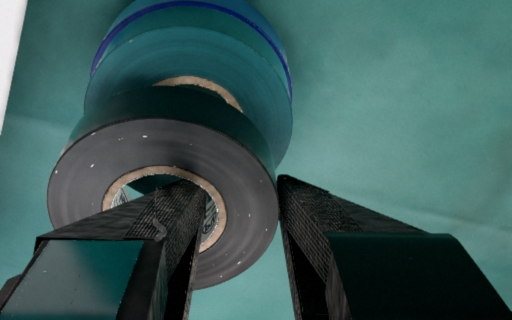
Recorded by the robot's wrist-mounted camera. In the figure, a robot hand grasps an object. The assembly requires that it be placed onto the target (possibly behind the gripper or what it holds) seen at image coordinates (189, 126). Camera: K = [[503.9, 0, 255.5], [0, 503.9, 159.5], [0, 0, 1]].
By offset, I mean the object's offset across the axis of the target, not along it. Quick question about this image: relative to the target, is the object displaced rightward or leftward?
It's displaced leftward.
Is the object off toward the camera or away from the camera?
away from the camera
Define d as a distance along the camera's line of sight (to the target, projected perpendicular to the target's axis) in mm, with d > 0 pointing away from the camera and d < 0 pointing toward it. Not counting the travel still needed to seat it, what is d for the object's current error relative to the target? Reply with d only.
14.5
